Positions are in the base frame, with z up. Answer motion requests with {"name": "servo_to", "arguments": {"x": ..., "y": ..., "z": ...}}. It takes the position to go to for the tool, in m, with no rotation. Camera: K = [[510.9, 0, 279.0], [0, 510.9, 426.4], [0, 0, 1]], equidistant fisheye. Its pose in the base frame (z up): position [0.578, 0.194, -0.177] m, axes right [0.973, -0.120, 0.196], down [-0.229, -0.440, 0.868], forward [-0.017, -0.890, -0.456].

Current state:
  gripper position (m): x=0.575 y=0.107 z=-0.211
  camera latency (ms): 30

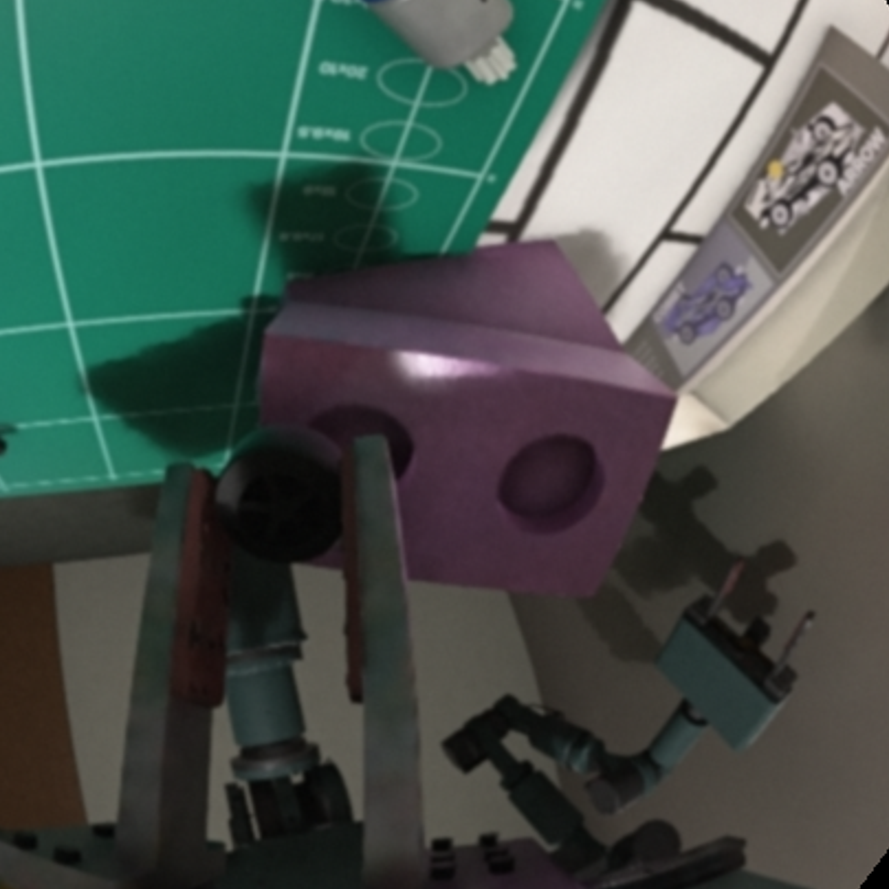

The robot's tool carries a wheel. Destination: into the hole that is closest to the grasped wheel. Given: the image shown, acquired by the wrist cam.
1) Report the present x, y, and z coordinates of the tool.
x=0.575 y=0.107 z=-0.211

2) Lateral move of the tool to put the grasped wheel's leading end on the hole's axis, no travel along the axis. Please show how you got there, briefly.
Now at x=0.575 y=0.107 z=-0.211
Move by x=0.010 y=-0.002 z=0.005
x: 0.575 + 0.010 = 0.585
y: 0.107 - 0.002 = 0.105
z: -0.211 + 0.005 = -0.206
So: {"name": "servo_to", "arguments": {"x": 0.585, "y": 0.105, "z": -0.206}}
